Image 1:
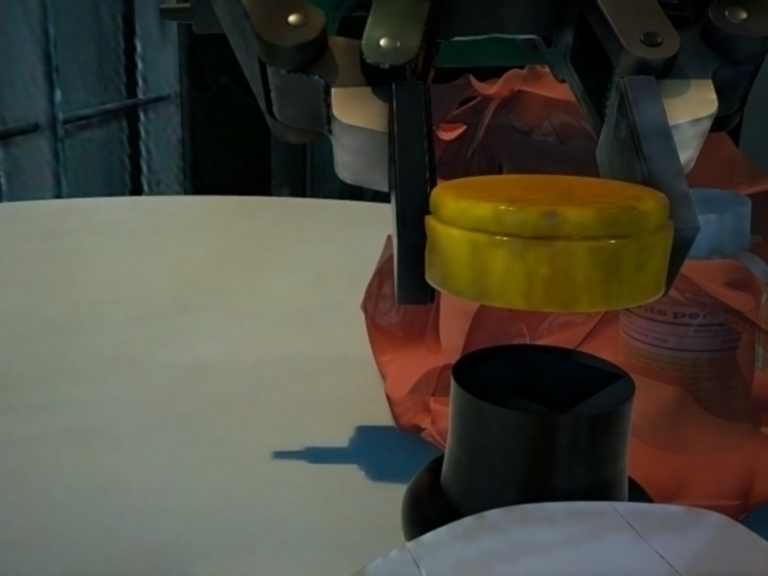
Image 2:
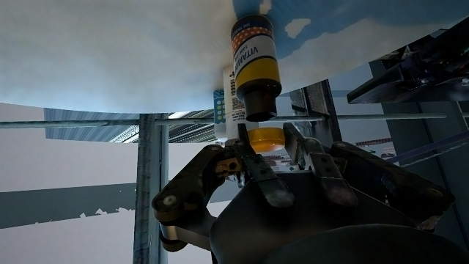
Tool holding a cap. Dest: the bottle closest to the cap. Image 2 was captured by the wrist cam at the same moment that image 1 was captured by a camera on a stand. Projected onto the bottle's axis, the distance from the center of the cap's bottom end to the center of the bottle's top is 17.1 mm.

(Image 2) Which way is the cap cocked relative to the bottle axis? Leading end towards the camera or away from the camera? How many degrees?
Away, 2.5°
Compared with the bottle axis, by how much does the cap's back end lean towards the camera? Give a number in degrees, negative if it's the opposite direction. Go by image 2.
2.5
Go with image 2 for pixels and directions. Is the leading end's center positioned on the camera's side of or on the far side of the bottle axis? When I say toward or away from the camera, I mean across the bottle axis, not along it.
Camera's side
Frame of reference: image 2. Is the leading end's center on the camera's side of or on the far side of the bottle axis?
Camera's side
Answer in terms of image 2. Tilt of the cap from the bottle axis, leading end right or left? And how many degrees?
0.0°
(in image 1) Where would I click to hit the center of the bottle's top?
x=542, y=375
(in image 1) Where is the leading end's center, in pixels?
x=542, y=278
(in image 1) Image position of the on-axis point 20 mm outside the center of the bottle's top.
x=550, y=265
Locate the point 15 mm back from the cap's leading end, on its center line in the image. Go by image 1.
x=547, y=190
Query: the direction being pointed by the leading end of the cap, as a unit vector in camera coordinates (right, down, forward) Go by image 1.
[-0.01, 0.96, 0.26]
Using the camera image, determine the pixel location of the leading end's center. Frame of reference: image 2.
x=262, y=133
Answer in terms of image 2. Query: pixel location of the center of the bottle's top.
x=261, y=117
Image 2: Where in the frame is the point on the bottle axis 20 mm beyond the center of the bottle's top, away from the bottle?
x=263, y=136
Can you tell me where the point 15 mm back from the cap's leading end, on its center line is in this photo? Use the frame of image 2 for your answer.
x=264, y=148
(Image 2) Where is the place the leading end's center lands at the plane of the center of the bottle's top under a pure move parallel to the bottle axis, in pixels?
x=260, y=116
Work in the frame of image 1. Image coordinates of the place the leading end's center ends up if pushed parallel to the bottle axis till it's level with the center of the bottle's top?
x=535, y=371
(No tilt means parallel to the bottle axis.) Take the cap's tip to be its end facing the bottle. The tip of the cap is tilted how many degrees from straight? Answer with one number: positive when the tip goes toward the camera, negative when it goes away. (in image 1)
+2.3°
